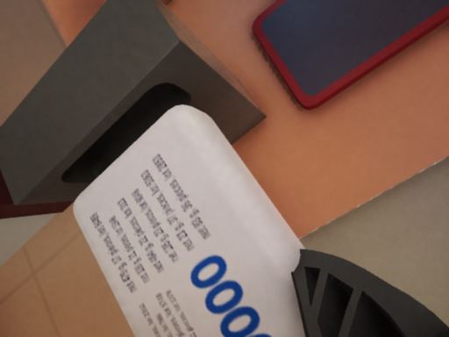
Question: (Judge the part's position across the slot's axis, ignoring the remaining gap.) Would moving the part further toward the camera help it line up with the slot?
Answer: No

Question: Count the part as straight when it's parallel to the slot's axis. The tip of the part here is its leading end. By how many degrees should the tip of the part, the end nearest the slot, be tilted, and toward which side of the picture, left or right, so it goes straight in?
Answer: 2° to the right

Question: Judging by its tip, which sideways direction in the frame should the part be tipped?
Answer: Right
